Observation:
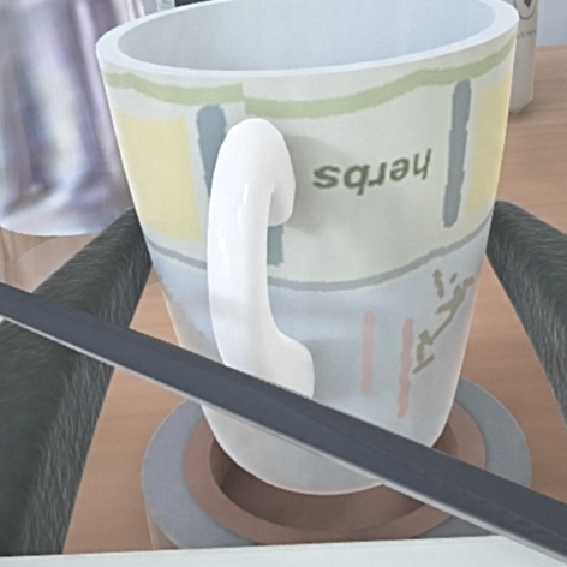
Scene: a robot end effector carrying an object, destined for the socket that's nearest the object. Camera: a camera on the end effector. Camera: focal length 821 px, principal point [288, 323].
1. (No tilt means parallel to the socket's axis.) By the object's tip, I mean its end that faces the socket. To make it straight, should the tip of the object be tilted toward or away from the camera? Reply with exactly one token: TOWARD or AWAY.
TOWARD

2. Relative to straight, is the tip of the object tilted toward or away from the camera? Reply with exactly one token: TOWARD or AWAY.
AWAY

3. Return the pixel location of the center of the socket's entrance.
[332, 445]

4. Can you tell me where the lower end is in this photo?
[329, 425]

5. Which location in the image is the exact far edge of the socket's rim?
[328, 380]

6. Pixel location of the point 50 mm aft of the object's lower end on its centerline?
[316, 223]

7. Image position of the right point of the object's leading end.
[433, 419]

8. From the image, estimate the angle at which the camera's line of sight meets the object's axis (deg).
52.0°

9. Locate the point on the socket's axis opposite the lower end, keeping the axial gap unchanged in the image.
[331, 425]

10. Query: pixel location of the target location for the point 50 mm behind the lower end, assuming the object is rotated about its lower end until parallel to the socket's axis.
[317, 218]

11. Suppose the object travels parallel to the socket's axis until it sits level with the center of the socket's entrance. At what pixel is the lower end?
[330, 446]
